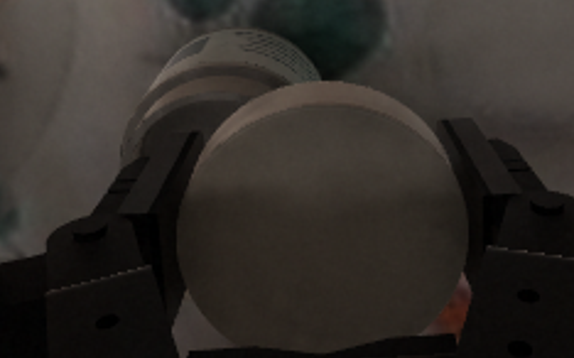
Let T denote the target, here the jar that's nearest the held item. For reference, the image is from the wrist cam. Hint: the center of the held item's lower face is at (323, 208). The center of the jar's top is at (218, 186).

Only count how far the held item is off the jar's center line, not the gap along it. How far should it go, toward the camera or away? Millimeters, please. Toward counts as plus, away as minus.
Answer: -8 mm
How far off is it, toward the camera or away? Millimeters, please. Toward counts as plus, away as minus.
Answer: +8 mm
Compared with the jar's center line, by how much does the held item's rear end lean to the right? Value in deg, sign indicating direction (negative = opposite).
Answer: 0
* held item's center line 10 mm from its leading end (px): (324, 236)
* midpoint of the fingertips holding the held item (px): (323, 174)
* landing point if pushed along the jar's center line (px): (323, 165)
